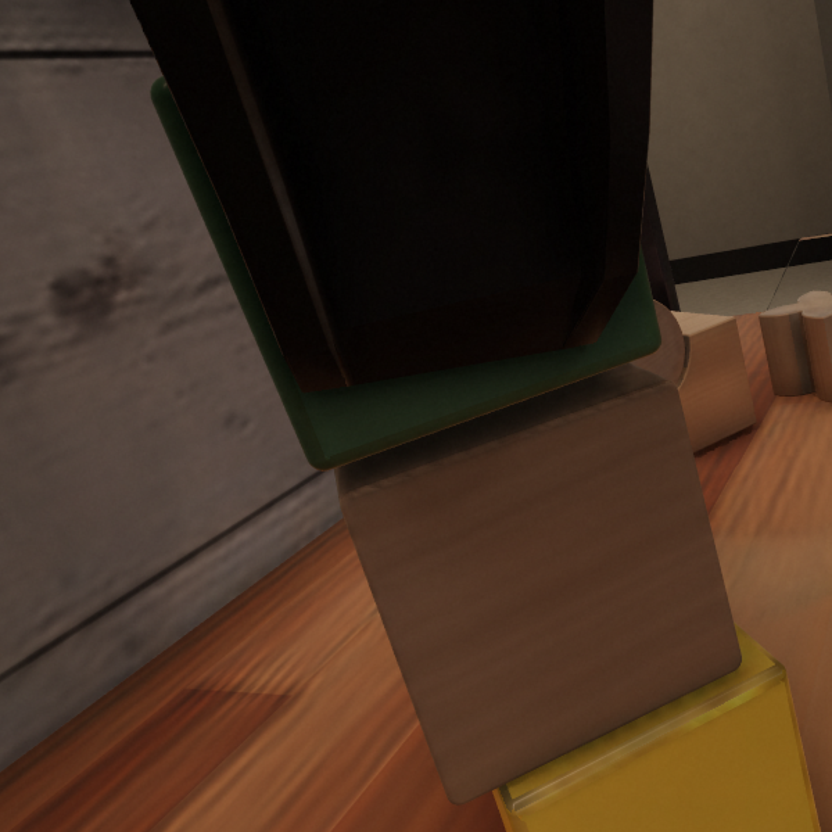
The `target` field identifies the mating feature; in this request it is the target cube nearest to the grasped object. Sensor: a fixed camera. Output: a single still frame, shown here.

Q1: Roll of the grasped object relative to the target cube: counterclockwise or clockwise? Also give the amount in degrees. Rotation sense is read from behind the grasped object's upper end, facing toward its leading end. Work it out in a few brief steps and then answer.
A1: Across its leading end, its midline runs from (308, 415) to (610, 313)
Matched to the target cube, that would run from (308, 417) to (608, 311)
So it's rolled about 2° clockwise
So: 2° clockwise

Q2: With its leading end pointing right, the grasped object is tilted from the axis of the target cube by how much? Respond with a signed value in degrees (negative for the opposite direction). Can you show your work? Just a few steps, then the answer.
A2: Leading end at (467, 361)
10 mm back along its center line: (434, 259)
If it were straight, that would be at (435, 256)
The difference has a component of 1.9 px left
At about 11.51 px/mm, that's 1.9 / 11.51 = 0.2 mm
Its upper end leans asin(0.2 / 10) = 1° that way, so its leading end points right
So: 1

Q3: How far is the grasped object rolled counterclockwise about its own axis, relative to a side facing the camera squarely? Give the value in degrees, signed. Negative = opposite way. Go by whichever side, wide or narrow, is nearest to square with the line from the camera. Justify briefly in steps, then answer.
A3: Across its leading end, its midline runs from (308, 415) to (610, 313)
Square to the camera, that would run from (309, 409) to (615, 316)
So it's rolled about 5° counterclockwise
So: 5

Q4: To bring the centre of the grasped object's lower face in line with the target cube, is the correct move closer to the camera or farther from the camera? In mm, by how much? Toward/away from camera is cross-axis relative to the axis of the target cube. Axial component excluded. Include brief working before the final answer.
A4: Leading end at (467, 361), target cube at (480, 396)
Gap along the axis ≈ 4.0 mm
Pushed straight on, it lands at (479, 401)
Its miss has a component of 5.2 px closer to the camera
Scale that way ≈ 2.66 px/mm
Offset = 5.2 / 2.66 = 2.0 mm
So: 2.0 mm farther

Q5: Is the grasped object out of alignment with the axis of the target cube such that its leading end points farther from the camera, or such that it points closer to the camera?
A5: farther

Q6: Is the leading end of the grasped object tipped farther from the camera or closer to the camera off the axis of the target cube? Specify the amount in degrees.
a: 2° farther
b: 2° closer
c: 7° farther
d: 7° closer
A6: c

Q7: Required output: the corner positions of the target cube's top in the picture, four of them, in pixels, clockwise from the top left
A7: (321, 411), (572, 332), (678, 377), (334, 498)

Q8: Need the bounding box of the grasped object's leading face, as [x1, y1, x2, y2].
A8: [305, 283, 670, 482]
